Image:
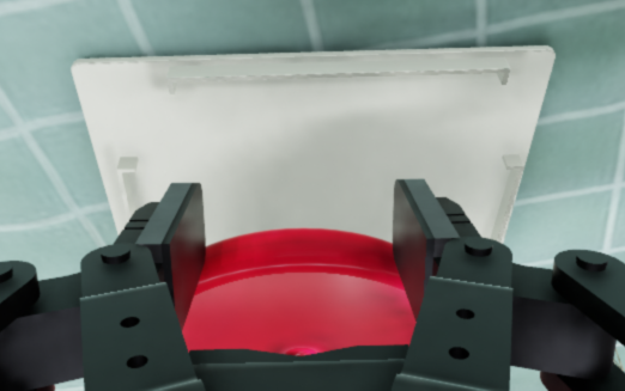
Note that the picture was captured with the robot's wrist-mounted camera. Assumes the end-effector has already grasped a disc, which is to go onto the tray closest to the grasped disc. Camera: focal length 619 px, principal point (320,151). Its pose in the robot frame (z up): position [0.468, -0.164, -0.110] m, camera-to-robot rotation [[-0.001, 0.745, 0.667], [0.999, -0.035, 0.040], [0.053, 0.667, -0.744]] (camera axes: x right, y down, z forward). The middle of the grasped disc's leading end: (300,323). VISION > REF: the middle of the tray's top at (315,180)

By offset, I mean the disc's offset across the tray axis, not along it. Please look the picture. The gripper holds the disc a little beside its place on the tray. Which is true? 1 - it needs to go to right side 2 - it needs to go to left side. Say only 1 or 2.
1

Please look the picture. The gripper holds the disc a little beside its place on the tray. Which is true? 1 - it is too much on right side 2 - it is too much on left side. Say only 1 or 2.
2

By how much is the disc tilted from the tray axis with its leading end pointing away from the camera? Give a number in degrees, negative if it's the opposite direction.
-1

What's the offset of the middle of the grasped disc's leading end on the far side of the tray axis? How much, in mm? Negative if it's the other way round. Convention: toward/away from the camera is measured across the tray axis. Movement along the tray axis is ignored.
21

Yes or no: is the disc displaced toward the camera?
No

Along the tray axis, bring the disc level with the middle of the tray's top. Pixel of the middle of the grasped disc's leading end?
(297,222)

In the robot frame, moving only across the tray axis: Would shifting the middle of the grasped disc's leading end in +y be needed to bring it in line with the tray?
yes

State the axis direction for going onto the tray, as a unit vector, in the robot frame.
[0.00, 0.00, -1.00]

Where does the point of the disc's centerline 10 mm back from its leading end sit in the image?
(300,353)

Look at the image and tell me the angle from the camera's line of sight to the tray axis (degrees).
45

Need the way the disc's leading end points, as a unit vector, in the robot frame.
[-0.02, 0.02, -1.00]

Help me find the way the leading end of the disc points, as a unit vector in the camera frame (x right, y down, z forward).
[-0.03, -0.68, 0.73]

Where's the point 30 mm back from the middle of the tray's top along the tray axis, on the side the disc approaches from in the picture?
(320,249)

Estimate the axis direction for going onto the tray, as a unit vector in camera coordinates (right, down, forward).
[-0.05, -0.67, 0.74]

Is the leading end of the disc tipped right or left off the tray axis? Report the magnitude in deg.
1° right

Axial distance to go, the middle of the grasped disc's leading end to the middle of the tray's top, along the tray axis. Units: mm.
42 mm

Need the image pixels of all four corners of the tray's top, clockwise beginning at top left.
(58,62), (564,48), (497,263), (130,279)
